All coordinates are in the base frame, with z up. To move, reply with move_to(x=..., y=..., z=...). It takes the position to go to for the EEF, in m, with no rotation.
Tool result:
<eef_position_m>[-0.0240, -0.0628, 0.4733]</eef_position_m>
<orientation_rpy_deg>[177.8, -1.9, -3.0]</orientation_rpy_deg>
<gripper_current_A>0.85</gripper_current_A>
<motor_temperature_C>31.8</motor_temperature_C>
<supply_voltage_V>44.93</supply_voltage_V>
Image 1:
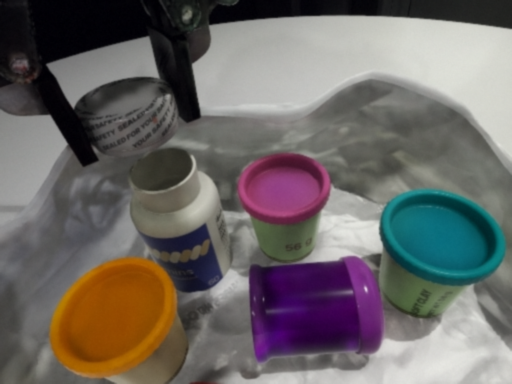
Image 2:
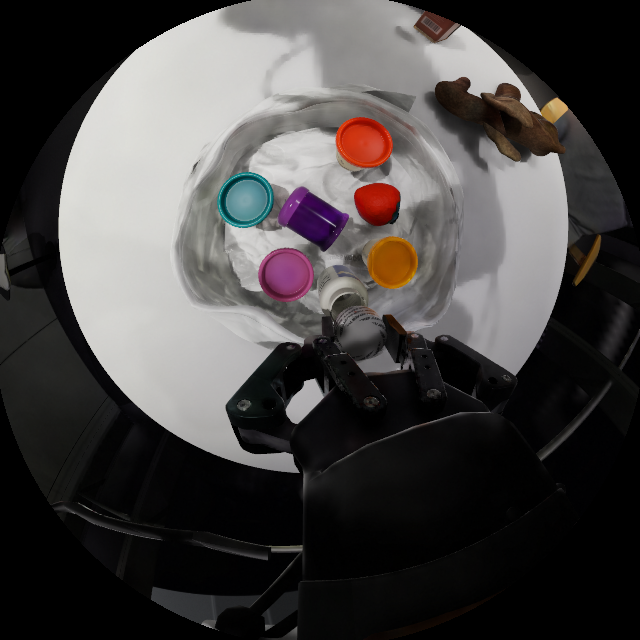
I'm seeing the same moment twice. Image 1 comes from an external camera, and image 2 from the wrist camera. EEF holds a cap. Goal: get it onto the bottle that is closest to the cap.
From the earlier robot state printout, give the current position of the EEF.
[-0.0240, -0.0628, 0.4733]
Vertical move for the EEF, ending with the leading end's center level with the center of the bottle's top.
move_to(x=-0.0240, y=-0.0628, z=0.4540)
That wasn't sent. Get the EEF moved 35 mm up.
move_to(x=-0.0240, y=-0.0628, z=0.5083)
